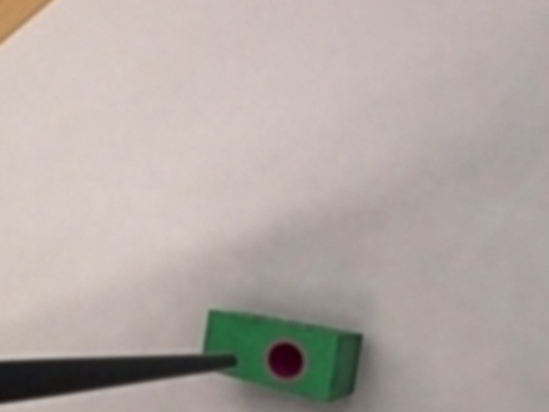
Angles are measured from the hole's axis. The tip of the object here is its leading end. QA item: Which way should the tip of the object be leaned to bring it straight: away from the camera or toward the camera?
The tip should be leaned 3.5° away from the camera.
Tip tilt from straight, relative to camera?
3.5° toward the camera.
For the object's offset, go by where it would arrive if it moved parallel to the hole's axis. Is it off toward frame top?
Yes
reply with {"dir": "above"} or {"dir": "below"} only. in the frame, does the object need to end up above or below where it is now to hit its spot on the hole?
{"dir": "below"}
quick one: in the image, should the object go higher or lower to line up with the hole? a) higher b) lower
b
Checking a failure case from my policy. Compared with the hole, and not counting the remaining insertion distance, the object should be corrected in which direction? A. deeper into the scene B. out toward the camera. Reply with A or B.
B
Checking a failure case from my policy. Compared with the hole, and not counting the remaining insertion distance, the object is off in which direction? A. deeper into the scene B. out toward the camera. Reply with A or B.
A
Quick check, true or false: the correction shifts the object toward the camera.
True
